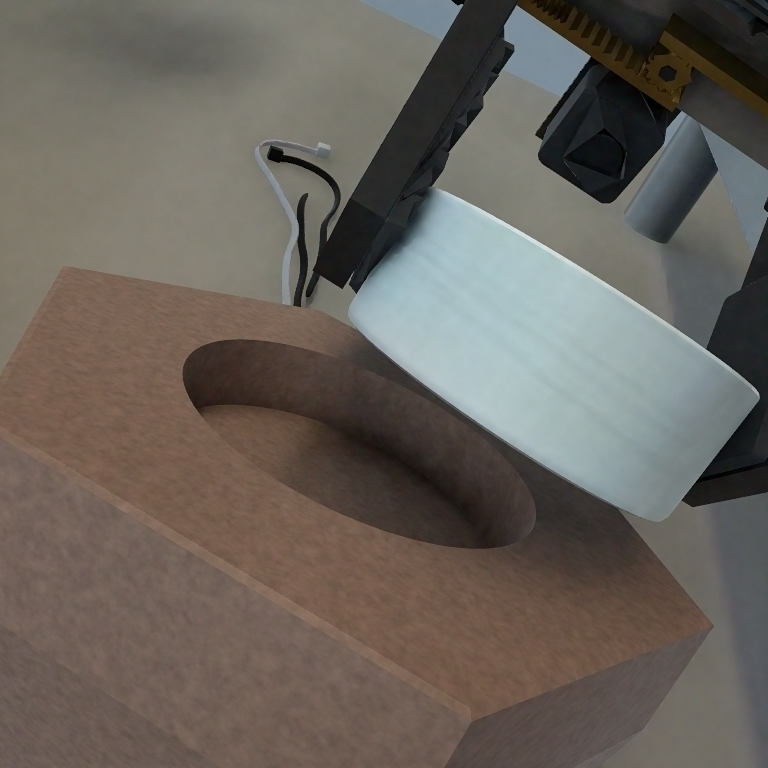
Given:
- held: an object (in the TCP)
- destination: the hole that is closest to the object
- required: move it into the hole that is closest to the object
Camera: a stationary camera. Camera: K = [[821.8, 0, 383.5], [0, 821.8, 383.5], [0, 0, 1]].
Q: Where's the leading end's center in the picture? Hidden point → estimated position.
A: (500, 413)
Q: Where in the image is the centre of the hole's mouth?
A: (365, 430)
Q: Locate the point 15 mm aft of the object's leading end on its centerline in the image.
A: (545, 345)
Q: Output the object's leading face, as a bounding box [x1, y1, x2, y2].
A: [345, 314, 660, 526]
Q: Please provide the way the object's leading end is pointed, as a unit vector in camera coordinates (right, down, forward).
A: [-0.53, 0.83, 0.16]
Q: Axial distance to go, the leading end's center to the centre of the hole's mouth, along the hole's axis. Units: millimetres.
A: 14.5 mm
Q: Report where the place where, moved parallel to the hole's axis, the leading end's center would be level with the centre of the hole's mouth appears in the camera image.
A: (466, 477)
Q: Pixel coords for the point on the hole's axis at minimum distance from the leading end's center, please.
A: (396, 364)
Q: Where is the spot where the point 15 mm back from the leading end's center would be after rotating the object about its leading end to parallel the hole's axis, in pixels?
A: (537, 342)
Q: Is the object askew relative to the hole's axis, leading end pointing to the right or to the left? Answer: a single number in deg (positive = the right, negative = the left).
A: -7
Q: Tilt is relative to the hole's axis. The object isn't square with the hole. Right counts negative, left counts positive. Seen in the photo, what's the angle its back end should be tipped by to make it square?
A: 7°
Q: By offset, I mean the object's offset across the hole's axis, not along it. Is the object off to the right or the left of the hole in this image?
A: The right
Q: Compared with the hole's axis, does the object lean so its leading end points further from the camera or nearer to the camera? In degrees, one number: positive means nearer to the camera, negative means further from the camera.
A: 9
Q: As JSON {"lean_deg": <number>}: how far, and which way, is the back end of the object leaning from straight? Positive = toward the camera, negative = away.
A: {"lean_deg": -9}
